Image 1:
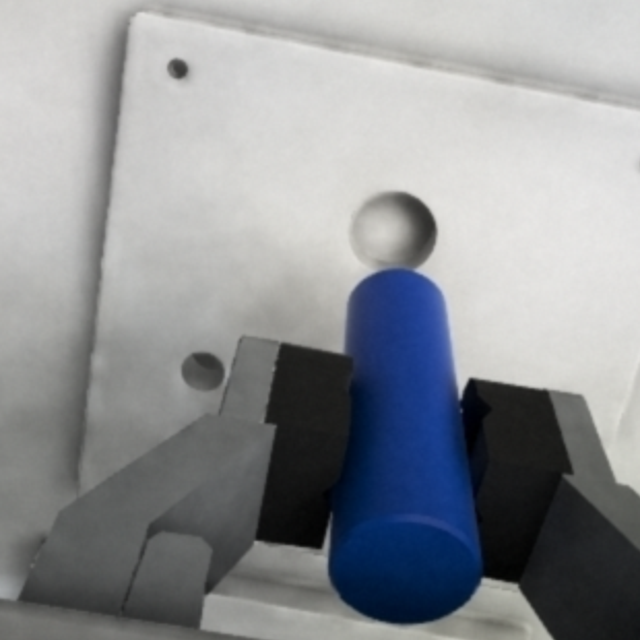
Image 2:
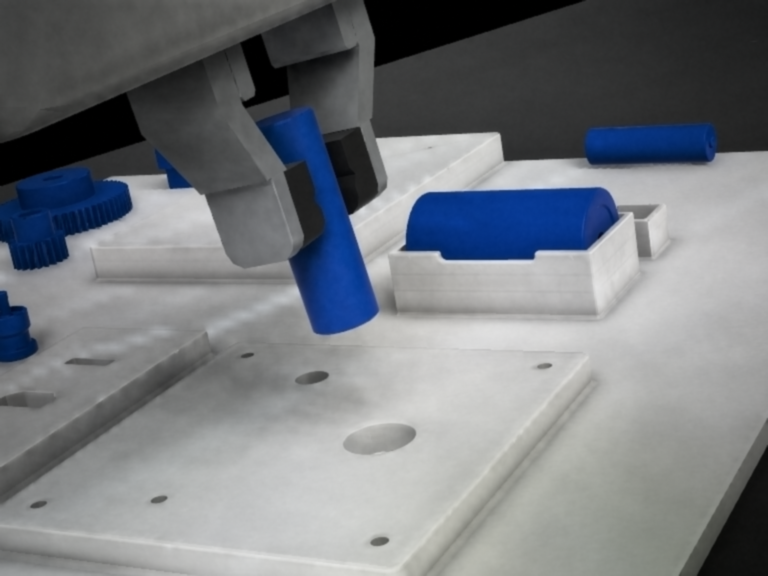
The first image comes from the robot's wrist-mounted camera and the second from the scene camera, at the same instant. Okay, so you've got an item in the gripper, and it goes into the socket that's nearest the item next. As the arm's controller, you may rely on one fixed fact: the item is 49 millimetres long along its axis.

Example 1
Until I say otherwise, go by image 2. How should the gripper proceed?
Tilt the item's back end 8° to the right and 3° nearer to the camera, pivoting on its leading end. Shift the item 2.7 mm to the right and 0.7 mm nearer to the camera. Then push it straight in.
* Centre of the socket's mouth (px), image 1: [392, 234]
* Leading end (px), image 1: [396, 310]
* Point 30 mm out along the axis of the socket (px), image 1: [395, 295]
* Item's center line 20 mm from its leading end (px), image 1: [399, 392]
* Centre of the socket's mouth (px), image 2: [379, 437]
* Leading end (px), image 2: [346, 321]
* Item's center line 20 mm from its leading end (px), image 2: [319, 240]
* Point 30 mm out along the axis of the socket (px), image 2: [358, 318]
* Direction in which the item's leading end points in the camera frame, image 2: [0.30, 0.92, 0.25]
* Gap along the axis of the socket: 29.5 mm
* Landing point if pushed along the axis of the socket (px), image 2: [367, 438]
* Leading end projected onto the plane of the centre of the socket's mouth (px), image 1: [393, 247]
